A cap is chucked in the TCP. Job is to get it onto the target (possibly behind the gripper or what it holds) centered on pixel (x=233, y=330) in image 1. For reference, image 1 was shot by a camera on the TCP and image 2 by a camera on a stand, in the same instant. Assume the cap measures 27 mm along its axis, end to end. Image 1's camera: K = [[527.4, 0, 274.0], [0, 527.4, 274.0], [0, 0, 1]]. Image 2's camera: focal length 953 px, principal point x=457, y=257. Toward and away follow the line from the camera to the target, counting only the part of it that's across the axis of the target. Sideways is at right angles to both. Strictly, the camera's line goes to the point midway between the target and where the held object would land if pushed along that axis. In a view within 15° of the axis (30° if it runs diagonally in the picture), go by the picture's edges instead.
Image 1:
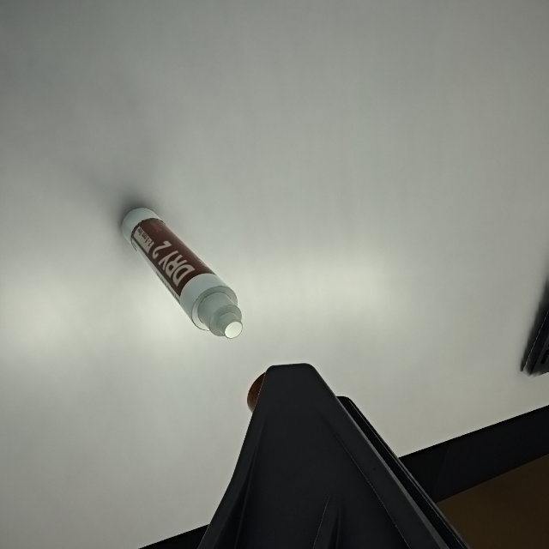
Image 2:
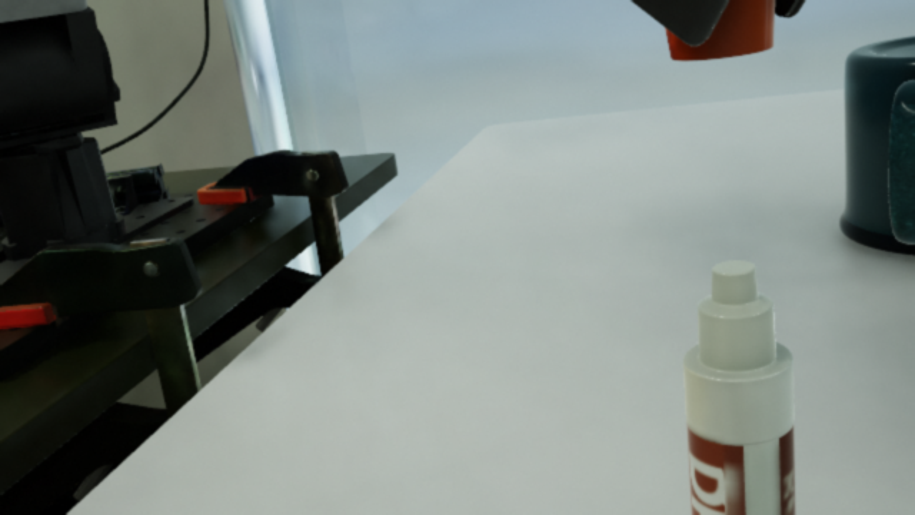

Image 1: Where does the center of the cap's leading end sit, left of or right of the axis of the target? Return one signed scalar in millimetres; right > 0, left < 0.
-3.5
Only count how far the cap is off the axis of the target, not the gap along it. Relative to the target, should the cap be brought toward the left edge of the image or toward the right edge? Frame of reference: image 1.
It should be brought toward the right edge.
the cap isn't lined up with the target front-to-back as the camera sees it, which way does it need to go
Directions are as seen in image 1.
back, away from the camera
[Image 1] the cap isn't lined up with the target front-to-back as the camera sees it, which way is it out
forward, toward the camera
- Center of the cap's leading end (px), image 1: x=271, y=391
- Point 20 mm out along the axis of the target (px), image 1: x=264, y=363
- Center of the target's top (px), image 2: x=733, y=266
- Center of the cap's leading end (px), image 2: x=721, y=53
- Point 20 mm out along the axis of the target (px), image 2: x=726, y=140
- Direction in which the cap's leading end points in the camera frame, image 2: [0.14, 0.95, 0.27]
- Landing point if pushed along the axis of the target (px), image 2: x=733, y=256
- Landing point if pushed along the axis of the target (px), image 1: x=219, y=331
